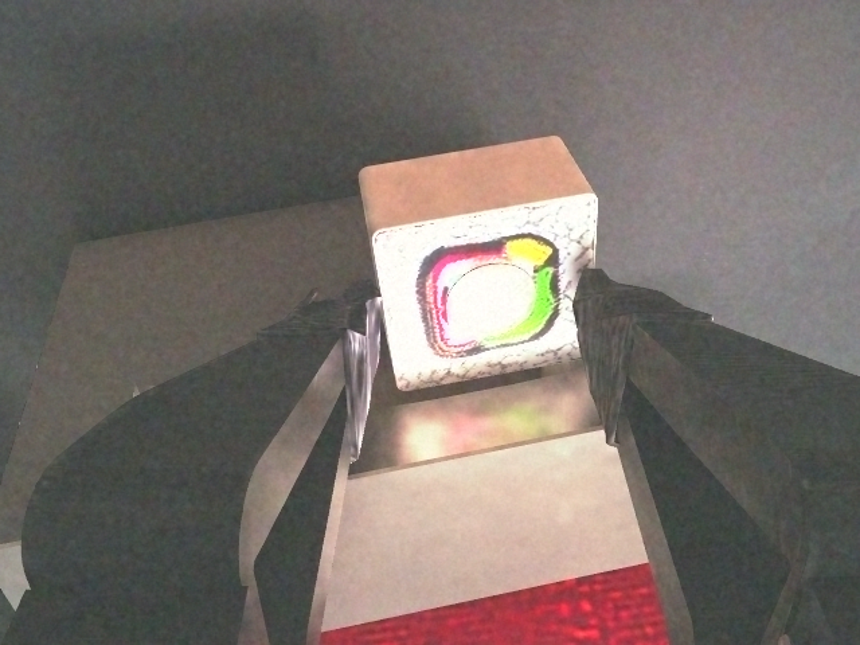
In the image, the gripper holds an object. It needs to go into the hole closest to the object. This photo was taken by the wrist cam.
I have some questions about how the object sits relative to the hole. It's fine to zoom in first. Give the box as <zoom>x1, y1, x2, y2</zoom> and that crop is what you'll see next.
<zoom>350, 20, 780, 450</zoom>
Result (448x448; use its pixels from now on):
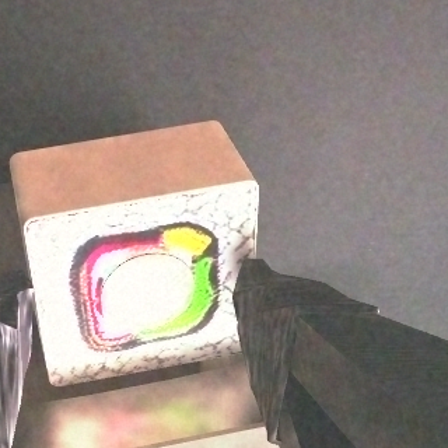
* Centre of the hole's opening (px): x=115, y=347
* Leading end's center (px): x=139, y=333
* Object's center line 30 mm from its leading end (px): x=132, y=198
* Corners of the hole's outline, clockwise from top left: x=6, y=329, x=197, y=294, x=233, y=367, x=21, y=408
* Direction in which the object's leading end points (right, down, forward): [0.08, 0.76, 0.65]
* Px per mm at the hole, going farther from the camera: 3.3
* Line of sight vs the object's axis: 48°
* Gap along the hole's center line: 2.7 mm
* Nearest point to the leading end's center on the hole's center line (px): x=114, y=336
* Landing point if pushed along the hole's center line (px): x=140, y=344
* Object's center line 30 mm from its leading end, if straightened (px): x=129, y=193
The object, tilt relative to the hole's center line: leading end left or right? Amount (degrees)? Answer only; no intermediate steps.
Left, 1°
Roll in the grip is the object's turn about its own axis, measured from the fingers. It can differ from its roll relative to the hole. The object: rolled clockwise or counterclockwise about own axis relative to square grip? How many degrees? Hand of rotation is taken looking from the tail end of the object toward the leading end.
Counterclockwise, 9°
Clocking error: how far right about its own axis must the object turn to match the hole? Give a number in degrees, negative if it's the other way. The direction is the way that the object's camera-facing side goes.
1
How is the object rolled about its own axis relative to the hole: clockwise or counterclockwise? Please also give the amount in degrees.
Clockwise, 1°
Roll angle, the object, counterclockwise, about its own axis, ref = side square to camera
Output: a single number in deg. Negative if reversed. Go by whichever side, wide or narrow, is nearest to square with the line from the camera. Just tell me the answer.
10
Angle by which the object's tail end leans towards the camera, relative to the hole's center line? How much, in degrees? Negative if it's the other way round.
4
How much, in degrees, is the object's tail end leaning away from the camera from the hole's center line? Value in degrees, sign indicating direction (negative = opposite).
-4
